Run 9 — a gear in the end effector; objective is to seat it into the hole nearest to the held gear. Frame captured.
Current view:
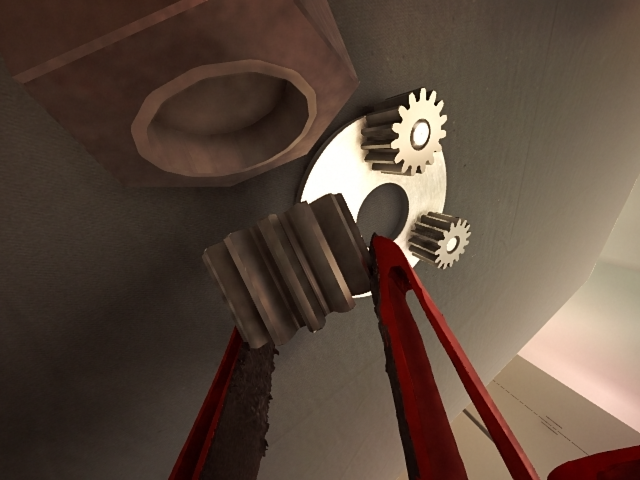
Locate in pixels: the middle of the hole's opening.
(239, 137)
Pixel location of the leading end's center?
(276, 224)
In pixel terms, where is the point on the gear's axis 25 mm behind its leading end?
(312, 299)
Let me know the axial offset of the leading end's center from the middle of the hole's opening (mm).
27.5 mm
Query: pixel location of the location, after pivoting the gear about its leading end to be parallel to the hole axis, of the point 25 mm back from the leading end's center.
(308, 301)
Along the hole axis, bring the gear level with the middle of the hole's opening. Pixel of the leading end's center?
(239, 137)
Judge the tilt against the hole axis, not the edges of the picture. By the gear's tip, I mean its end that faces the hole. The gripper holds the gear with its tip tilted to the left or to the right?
The tip is tilted to the left.
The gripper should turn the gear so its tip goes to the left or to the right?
So the tip goes to the right.
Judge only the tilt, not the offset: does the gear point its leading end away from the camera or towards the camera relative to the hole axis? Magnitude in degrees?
0°
